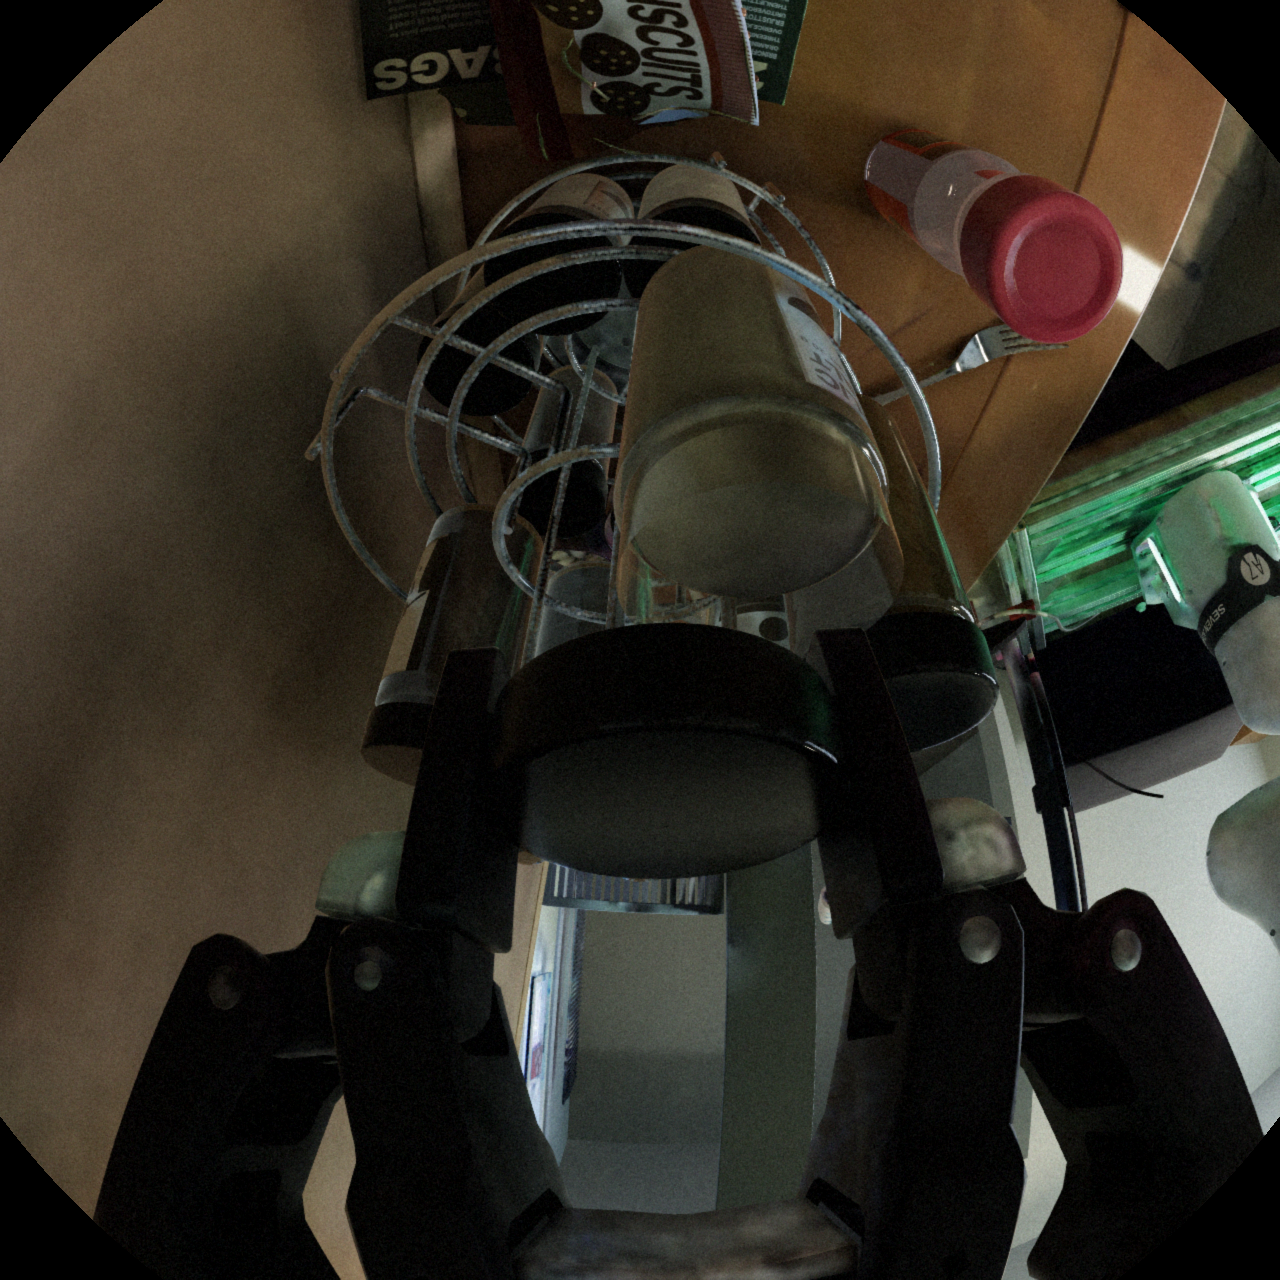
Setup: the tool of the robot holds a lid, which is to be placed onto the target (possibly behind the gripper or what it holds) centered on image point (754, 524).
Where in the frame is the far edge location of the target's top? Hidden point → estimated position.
[750, 598]

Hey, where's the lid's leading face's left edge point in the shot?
[502, 747]

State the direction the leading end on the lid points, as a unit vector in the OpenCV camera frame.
[0.00, -0.74, 0.67]

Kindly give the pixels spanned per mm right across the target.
6.5

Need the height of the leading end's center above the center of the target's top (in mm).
31 mm

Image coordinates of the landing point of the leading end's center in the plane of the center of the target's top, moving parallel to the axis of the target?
[668, 559]

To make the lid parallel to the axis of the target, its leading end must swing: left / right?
right

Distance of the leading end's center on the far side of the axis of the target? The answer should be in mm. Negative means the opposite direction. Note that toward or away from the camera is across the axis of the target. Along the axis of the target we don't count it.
7

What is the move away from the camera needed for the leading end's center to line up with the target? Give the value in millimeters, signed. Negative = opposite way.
-7

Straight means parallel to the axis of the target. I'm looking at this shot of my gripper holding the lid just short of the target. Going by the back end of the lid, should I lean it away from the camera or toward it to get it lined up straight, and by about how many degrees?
Away from the camera, 10°

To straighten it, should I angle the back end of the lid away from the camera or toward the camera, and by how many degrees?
Away from the camera, 10 degrees
